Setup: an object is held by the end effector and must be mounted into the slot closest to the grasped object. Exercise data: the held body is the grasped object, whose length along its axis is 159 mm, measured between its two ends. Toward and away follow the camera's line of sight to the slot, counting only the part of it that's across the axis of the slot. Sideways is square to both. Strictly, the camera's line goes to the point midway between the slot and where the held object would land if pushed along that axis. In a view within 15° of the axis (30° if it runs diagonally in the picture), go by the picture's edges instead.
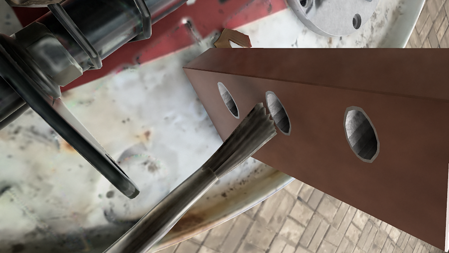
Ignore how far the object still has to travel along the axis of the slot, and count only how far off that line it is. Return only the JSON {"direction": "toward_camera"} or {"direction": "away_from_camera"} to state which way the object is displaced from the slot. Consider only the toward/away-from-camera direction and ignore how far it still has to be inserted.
{"direction": "away_from_camera"}
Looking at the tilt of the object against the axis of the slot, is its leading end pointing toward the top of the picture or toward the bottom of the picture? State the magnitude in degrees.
Down, 1°
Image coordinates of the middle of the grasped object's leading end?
x=268, y=117
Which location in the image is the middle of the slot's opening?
x=278, y=114
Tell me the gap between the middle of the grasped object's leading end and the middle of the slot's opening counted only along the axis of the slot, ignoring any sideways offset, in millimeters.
1.9 mm
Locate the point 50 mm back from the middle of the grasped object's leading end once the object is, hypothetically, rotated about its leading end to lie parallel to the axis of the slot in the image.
x=166, y=211
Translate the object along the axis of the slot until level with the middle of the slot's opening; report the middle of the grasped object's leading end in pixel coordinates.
x=272, y=114
